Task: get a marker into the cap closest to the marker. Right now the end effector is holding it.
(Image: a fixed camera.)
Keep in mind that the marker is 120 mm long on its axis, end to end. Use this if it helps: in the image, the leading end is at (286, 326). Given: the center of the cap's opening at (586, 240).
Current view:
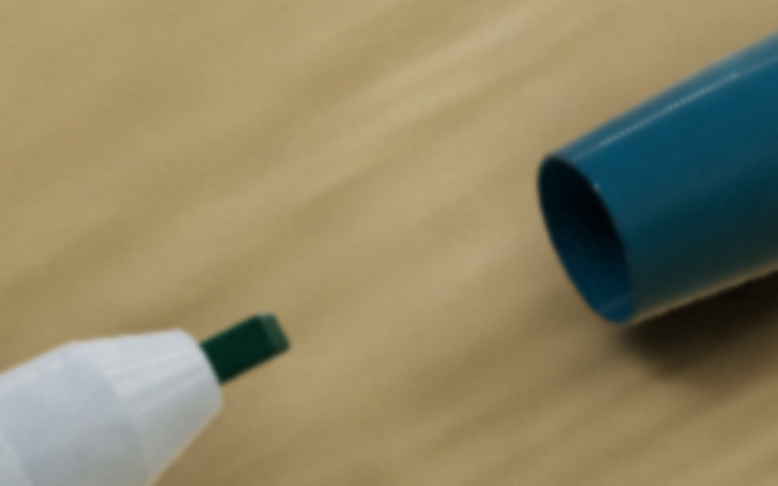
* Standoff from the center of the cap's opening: 25 mm
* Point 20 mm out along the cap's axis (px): (351, 348)
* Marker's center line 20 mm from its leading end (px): (47, 448)
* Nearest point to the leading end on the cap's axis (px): (294, 374)
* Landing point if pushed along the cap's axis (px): (579, 191)
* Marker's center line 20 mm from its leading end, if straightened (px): (45, 436)

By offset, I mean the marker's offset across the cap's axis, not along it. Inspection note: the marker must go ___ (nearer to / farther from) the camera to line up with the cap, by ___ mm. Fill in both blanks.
Farther from, 3 mm

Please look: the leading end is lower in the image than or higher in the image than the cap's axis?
Higher

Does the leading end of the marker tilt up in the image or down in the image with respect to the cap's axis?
Up
